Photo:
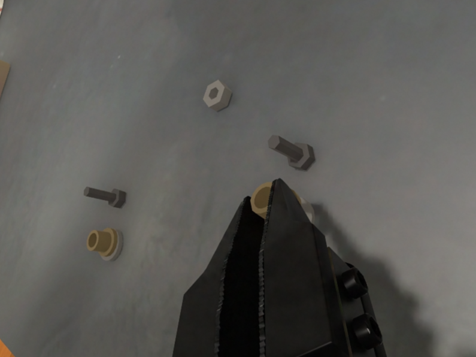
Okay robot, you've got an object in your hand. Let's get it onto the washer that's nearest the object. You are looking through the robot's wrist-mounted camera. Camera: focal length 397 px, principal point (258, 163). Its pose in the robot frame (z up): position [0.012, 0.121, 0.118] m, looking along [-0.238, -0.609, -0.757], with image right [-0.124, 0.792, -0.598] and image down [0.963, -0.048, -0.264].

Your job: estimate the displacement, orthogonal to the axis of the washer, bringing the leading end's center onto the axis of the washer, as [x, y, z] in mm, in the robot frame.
[-0.1, -7.5, 0.0]
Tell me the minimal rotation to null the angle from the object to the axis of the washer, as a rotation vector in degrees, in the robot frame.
[-5, 15, 0]
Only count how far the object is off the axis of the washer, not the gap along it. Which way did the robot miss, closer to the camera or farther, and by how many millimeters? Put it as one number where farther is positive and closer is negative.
-7 mm
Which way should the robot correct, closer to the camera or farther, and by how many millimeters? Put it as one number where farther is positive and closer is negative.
+7 mm
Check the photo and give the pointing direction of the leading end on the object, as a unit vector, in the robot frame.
[0.25, 0.08, -0.96]
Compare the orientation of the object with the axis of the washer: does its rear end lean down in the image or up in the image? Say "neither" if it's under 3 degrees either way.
Up
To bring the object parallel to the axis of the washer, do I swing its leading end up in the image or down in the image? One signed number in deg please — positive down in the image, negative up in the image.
-13.1
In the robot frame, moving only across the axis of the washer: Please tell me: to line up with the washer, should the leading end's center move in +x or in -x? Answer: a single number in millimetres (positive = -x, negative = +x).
0
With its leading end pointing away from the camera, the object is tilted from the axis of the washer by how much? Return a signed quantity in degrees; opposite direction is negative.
-7.8
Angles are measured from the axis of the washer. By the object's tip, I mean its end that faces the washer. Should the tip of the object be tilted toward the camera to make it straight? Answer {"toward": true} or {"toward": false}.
{"toward": false}
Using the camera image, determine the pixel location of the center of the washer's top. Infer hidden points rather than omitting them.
(291, 218)
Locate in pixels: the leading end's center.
(281, 210)
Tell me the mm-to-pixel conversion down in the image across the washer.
2.9
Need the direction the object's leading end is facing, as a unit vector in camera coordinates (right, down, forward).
[0.61, 0.49, 0.62]
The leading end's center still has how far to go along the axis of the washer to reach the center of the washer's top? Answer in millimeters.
17 mm
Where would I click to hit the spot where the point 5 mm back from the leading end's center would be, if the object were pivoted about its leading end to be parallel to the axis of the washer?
(272, 207)
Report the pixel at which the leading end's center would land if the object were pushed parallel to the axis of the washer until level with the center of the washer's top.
(310, 219)
